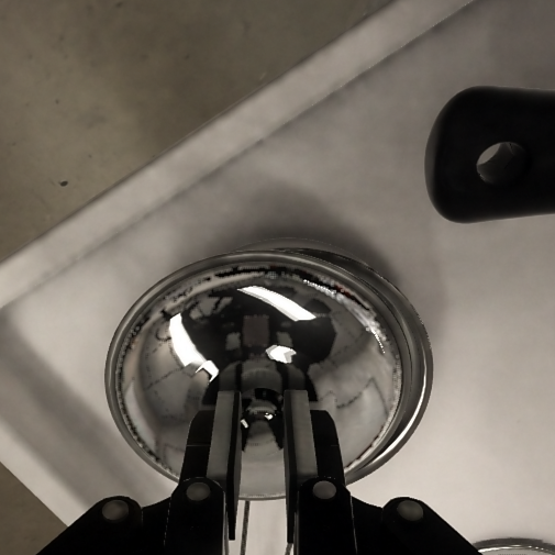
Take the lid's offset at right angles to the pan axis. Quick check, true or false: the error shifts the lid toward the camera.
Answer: True

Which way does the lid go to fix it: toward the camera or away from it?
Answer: Away from the camera, 10.2 mm.

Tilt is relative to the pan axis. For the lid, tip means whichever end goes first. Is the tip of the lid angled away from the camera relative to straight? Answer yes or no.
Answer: no

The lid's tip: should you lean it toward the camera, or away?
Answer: away

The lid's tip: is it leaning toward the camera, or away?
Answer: toward

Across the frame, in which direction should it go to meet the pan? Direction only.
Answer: right

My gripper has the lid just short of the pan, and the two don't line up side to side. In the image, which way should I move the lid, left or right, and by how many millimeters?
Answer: Right, 9.6 mm
